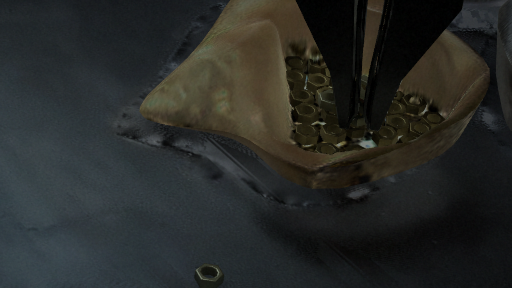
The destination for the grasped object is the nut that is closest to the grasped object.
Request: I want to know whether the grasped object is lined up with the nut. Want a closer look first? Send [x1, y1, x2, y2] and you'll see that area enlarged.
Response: [310, 70, 410, 170]
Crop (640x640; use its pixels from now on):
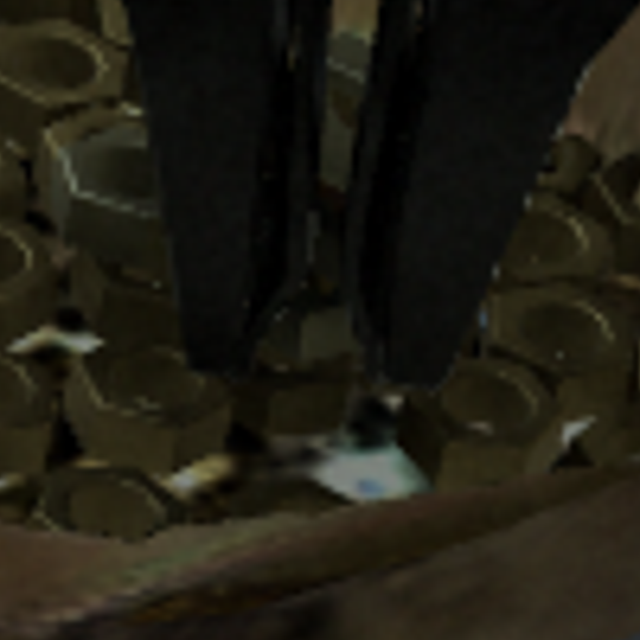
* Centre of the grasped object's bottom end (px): x=306, y=308
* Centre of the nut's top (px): x=287, y=339
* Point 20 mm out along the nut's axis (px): x=350, y=46
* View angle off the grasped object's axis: 47°
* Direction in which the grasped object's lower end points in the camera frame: [-0.06, 0.71, 0.70]
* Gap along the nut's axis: 0.0055 m
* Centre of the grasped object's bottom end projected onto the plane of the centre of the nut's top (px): x=289, y=388
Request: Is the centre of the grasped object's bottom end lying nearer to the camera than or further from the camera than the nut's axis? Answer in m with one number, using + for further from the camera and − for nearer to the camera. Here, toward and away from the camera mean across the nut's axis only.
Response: -0.0043
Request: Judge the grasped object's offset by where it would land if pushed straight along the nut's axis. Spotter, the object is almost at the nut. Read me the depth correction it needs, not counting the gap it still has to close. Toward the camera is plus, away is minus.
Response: -4.3 mm
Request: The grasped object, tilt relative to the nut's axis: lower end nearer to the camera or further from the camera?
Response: Further
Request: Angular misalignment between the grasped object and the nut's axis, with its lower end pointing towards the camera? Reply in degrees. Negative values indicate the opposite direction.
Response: -7
